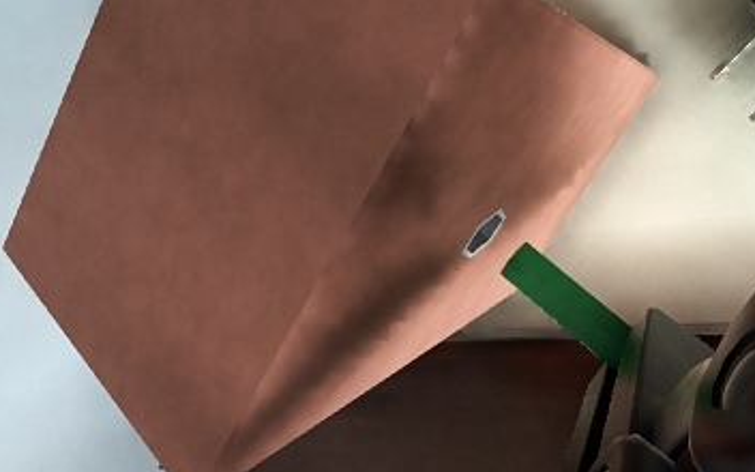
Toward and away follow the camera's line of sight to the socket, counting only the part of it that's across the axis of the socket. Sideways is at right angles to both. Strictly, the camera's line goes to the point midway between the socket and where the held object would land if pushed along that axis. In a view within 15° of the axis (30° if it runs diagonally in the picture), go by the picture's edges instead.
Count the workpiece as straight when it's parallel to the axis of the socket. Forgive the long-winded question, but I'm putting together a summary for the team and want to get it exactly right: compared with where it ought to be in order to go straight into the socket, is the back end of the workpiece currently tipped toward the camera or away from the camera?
Away

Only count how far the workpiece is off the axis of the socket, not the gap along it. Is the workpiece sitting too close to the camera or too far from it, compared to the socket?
Too far

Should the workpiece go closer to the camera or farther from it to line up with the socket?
Closer

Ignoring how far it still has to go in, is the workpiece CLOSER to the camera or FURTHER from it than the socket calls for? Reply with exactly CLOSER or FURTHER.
FURTHER
